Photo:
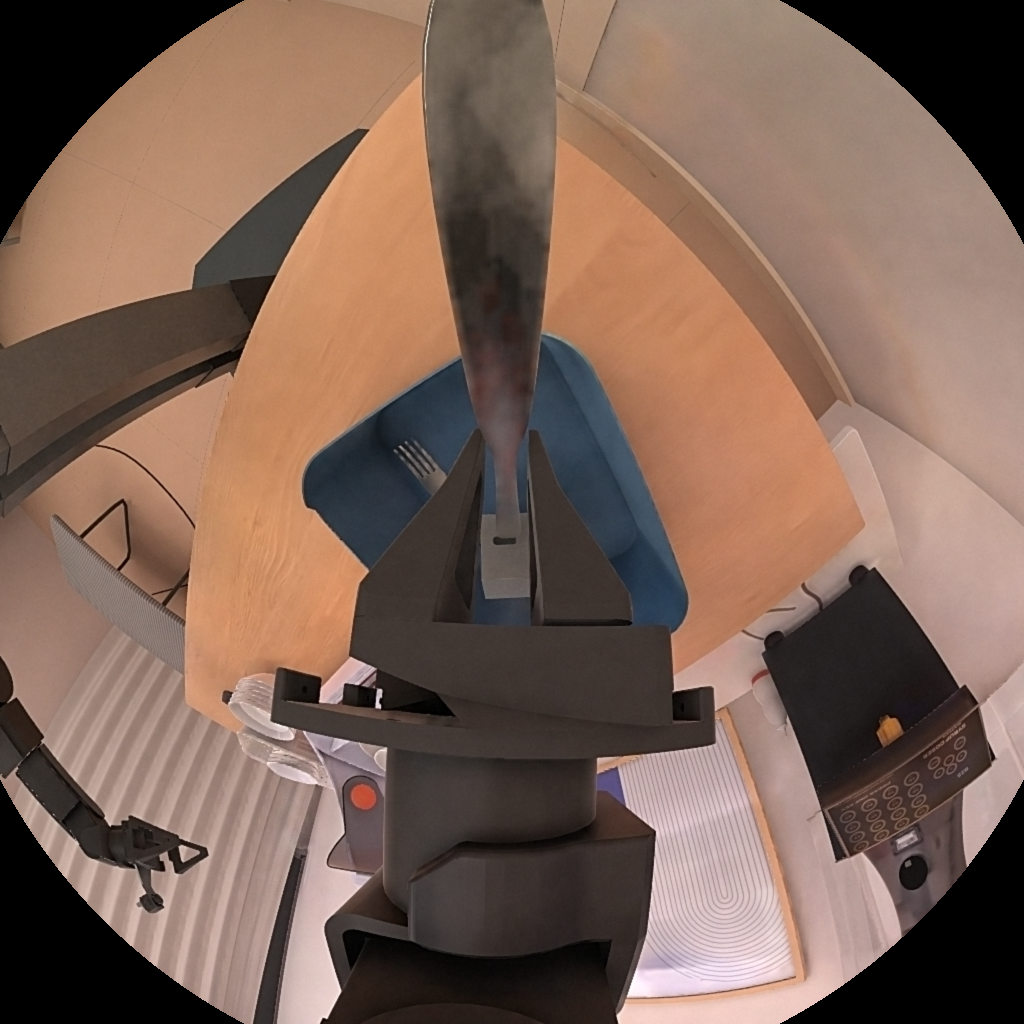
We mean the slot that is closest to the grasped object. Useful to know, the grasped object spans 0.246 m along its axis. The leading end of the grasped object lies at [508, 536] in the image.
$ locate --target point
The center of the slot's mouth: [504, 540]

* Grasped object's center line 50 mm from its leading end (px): [507, 511]
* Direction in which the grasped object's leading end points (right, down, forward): [0.00, 0.30, 0.95]
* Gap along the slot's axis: 17.3 mm
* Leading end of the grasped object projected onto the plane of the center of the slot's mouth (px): [509, 547]
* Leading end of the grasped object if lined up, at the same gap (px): [504, 528]
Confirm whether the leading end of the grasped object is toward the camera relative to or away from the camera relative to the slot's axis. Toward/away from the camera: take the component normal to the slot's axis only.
Toward
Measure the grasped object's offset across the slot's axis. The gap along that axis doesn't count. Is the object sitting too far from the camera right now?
No
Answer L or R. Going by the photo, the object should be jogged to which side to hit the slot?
L
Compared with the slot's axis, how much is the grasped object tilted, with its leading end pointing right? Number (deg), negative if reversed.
1
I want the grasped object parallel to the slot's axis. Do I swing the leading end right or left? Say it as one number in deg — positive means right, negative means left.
-1
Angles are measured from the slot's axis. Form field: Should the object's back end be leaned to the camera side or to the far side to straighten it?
The back end should be leaned 12° to the far side.
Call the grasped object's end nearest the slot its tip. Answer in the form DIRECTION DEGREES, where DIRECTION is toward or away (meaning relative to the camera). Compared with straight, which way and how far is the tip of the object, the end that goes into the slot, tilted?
away 12
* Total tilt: 12 degrees
